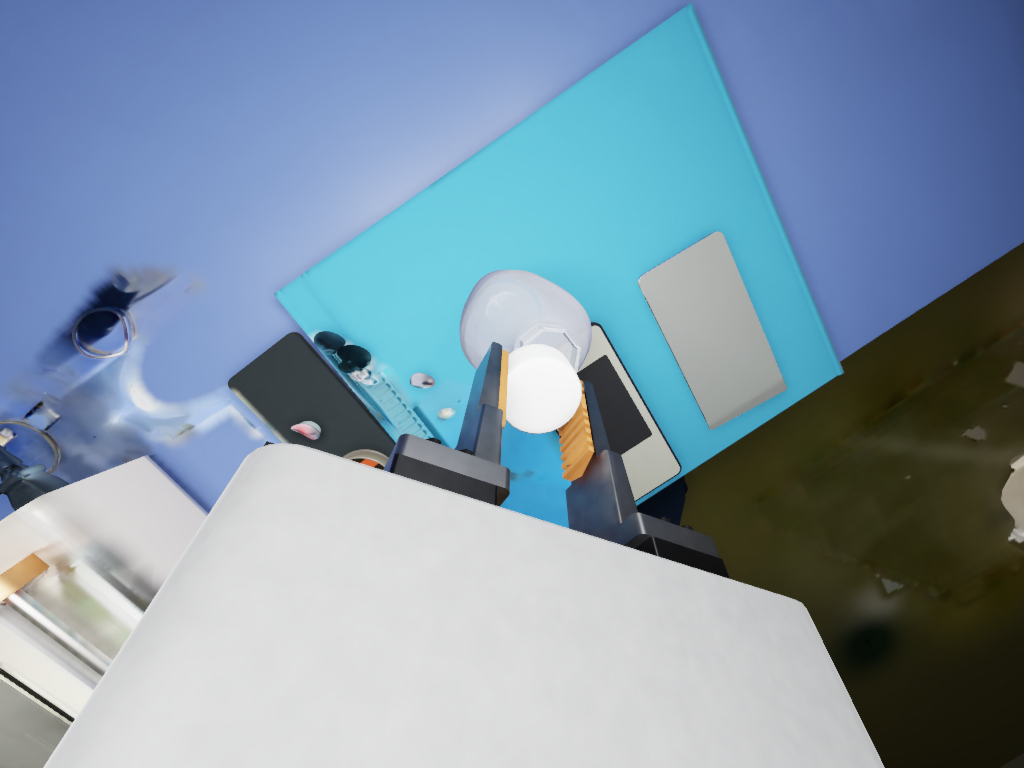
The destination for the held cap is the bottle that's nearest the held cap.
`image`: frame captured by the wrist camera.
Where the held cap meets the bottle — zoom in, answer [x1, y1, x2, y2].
[420, 270, 610, 460]
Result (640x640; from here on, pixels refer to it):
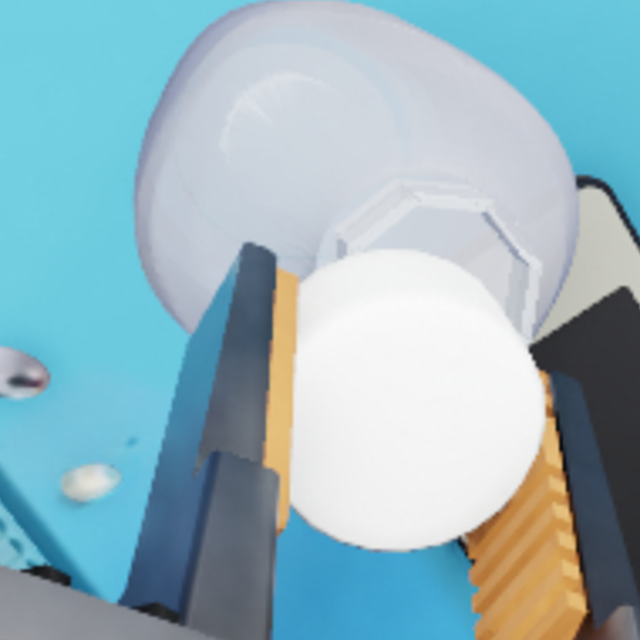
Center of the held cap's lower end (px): (383, 370)
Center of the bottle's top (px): (440, 295)
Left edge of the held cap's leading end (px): (252, 374)
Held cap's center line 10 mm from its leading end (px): (398, 408)
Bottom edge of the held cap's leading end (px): (378, 487)
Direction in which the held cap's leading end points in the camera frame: [-0.11, -0.41, 0.90]
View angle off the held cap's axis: 26°
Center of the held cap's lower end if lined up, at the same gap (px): (447, 302)
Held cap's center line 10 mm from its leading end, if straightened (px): (399, 393)
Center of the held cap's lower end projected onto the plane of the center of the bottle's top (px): (377, 362)

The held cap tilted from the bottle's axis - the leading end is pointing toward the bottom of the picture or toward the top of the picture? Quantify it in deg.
10° up

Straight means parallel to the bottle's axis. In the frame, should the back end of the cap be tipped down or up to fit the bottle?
up

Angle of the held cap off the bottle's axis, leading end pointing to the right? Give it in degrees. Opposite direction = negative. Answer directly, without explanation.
1

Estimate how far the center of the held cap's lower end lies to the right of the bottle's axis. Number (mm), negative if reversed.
-7.3

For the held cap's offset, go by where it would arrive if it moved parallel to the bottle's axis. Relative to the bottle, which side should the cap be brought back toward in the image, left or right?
Right

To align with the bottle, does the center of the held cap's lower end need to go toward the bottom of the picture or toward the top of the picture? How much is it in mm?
7.8 mm up

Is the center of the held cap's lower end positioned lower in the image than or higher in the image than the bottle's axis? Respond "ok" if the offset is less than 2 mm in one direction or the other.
Lower
